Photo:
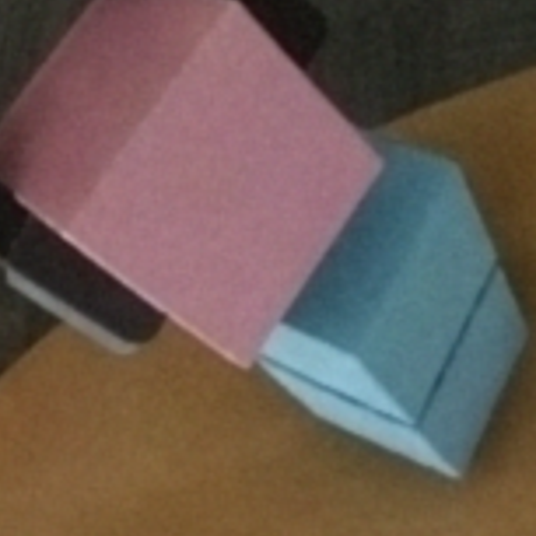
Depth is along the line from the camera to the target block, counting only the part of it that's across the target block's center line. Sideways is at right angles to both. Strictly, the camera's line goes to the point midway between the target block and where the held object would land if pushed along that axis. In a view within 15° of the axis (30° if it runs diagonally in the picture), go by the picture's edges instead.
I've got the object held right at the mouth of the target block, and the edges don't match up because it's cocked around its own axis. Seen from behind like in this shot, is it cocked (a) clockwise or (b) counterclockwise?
a
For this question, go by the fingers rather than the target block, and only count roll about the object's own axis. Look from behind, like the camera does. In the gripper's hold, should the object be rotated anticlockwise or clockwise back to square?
It should be rotated anticlockwise by 8 degrees.
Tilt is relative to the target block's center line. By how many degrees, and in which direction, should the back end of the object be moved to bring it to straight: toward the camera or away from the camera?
18°, toward the camera
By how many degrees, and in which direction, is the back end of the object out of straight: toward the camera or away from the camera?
18°, away from the camera
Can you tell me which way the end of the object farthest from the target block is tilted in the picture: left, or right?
Left
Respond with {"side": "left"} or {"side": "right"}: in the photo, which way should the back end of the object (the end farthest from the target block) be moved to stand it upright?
{"side": "right"}
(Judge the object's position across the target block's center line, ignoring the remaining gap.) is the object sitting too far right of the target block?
no
